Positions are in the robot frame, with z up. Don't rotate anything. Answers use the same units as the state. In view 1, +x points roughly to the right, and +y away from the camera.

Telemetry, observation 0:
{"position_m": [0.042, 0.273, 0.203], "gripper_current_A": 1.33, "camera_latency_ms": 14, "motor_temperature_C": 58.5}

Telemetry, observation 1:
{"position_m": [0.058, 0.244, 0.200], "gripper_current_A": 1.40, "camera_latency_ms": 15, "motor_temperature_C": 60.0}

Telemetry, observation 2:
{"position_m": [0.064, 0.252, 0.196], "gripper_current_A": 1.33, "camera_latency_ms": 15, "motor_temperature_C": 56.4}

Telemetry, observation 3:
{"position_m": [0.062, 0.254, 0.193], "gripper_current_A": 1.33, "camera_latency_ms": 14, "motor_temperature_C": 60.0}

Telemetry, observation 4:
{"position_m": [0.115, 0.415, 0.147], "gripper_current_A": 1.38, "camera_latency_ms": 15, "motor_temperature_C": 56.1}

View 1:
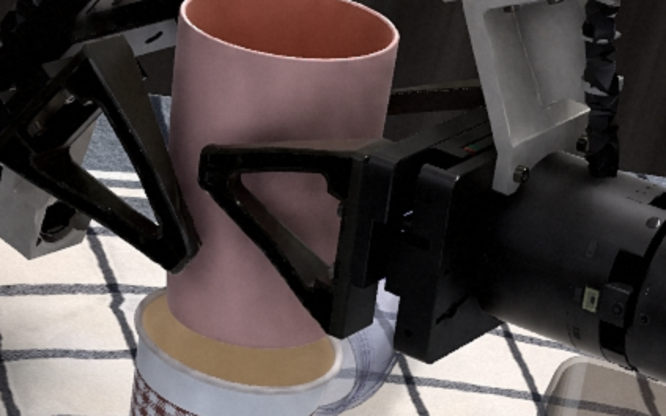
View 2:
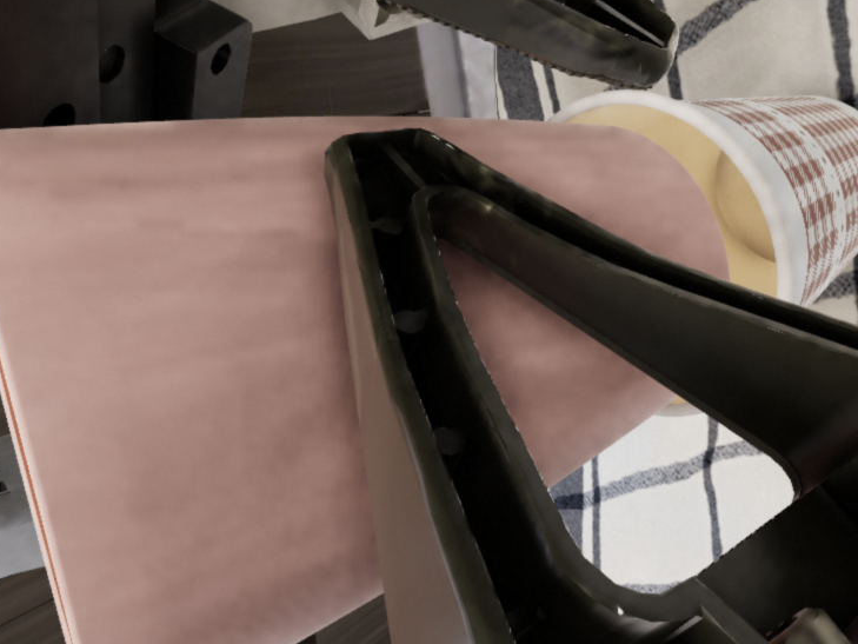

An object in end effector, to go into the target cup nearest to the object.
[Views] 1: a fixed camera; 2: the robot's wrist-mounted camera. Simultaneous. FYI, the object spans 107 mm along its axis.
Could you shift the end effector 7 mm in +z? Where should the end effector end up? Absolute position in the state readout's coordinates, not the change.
[0.115, 0.415, 0.154]
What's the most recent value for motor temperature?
56.1 C
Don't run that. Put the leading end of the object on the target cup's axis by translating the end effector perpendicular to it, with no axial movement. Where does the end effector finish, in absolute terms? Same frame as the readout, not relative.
[0.113, 0.414, 0.147]
